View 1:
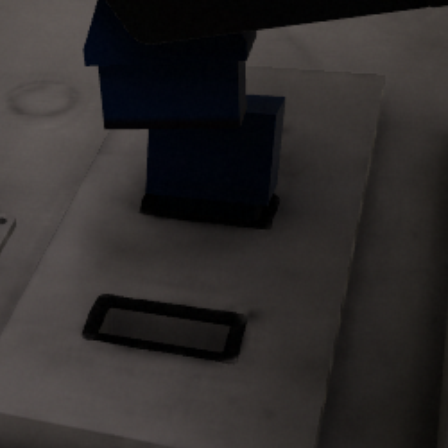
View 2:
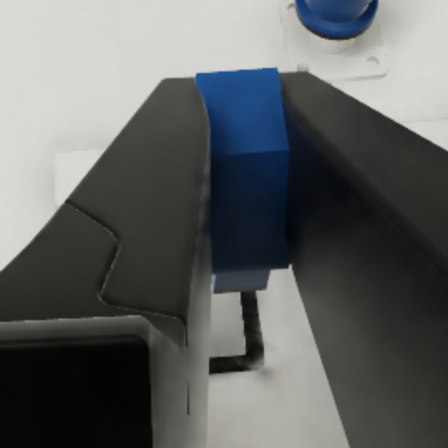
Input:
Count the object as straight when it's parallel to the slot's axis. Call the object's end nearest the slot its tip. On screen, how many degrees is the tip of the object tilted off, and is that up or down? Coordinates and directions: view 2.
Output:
6°, down
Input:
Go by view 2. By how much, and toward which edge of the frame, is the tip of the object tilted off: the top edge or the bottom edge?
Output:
6° toward the bottom edge
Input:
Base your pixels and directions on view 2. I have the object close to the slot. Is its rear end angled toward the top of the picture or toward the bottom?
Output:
Top
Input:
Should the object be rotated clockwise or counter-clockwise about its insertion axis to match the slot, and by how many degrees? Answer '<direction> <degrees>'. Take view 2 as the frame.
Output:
clockwise 2
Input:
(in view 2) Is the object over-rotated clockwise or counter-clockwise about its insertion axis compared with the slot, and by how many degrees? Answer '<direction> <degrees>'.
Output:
counter-clockwise 2
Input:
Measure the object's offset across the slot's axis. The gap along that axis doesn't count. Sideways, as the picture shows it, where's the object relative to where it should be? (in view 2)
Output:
Too far right
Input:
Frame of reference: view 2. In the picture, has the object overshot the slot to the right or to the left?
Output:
It has overshot to the right.
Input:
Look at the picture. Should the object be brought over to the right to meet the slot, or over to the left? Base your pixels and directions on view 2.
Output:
left
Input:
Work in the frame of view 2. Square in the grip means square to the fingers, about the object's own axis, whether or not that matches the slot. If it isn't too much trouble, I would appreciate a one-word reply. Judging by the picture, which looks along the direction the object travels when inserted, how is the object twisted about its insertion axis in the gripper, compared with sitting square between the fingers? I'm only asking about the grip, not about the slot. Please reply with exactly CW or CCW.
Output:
CCW
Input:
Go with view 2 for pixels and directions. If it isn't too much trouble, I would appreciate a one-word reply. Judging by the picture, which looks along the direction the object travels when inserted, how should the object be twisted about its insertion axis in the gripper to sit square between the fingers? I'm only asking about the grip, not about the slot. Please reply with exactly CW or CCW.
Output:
CW
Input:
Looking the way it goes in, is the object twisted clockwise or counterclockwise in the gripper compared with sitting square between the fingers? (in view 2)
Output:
It's twisted counterclockwise in the gripper.
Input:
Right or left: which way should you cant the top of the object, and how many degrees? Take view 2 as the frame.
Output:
Left, 4 degrees
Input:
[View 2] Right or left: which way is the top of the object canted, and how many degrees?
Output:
Right, 4 degrees
